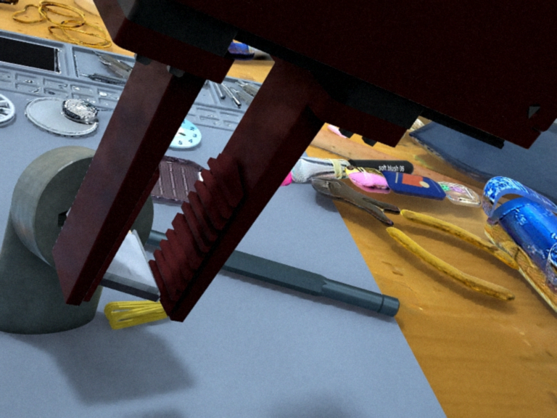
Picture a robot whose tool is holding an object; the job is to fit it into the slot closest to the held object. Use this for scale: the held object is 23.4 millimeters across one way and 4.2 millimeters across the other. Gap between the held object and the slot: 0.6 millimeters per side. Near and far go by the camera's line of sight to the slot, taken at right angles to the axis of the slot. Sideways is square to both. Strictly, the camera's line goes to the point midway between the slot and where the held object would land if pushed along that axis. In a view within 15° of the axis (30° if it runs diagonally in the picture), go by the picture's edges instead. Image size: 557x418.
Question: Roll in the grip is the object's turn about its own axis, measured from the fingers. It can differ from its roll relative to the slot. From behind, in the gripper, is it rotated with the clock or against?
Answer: with

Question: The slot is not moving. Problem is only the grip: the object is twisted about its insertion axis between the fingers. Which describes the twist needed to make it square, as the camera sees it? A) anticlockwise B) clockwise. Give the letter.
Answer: A

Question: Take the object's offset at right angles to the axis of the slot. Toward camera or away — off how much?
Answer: 1.5 mm toward the camera.

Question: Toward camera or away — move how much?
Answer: 1.5 mm away from the camera.

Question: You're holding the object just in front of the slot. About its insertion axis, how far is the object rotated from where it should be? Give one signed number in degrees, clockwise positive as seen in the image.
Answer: +20.7°

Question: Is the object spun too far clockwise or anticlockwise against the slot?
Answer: clockwise

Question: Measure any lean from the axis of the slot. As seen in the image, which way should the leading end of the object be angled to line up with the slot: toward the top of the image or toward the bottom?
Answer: bottom

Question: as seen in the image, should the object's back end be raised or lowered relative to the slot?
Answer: it should be raised.

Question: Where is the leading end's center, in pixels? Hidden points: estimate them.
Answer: [101, 221]

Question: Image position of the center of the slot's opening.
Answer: [96, 218]

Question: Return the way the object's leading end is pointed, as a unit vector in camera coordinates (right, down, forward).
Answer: [-0.38, -0.59, 0.71]

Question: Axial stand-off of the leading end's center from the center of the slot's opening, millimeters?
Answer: 7.5 mm

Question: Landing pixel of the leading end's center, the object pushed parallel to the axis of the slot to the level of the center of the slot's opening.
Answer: [92, 216]

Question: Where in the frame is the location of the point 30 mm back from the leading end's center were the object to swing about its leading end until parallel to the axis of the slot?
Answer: [144, 244]

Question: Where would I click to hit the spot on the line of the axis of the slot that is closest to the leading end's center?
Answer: [106, 223]

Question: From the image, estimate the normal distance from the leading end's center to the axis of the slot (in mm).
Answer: 1.5 mm
